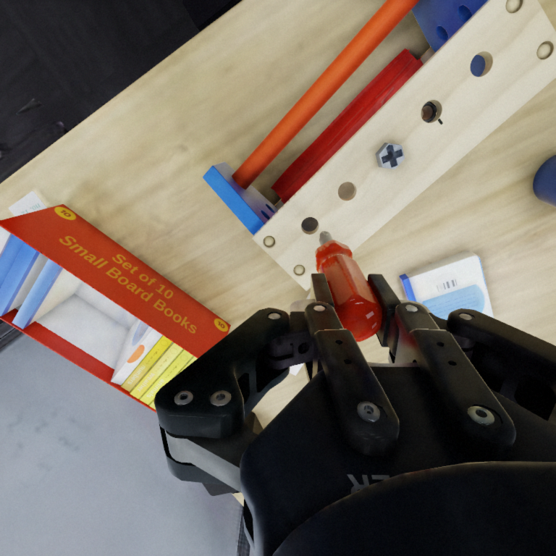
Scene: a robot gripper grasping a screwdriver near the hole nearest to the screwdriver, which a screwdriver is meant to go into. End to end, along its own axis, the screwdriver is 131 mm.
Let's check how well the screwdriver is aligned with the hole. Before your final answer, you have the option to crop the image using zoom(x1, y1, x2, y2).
zoom(260, 180, 360, 280)
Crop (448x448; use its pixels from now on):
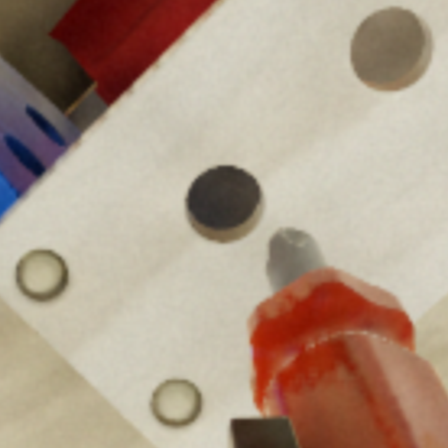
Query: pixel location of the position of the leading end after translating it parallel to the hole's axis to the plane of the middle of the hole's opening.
(280, 224)
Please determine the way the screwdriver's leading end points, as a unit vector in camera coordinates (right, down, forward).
[0.01, -0.44, 0.90]
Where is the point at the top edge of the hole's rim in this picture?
(226, 165)
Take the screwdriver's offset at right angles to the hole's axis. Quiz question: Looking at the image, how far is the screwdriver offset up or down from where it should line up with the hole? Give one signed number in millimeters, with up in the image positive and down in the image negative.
-3.8 mm
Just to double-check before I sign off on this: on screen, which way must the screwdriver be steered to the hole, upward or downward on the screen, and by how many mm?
Upward, 3.8 mm
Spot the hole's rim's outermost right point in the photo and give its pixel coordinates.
(264, 205)
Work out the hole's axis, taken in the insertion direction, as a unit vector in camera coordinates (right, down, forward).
[0.05, -0.39, 0.92]
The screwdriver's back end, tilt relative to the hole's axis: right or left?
right
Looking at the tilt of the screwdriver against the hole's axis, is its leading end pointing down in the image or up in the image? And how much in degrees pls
2.6° up
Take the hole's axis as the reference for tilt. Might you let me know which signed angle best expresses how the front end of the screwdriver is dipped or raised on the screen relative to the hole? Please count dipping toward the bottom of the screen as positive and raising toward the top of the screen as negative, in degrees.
-2.6°
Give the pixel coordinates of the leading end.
(284, 237)
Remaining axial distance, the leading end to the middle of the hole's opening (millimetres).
Can't tell exactly from nearly end-on: roughly 0 to 25 mm. A side view would help.
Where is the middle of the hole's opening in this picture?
(225, 204)
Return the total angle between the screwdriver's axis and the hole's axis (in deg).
3.2
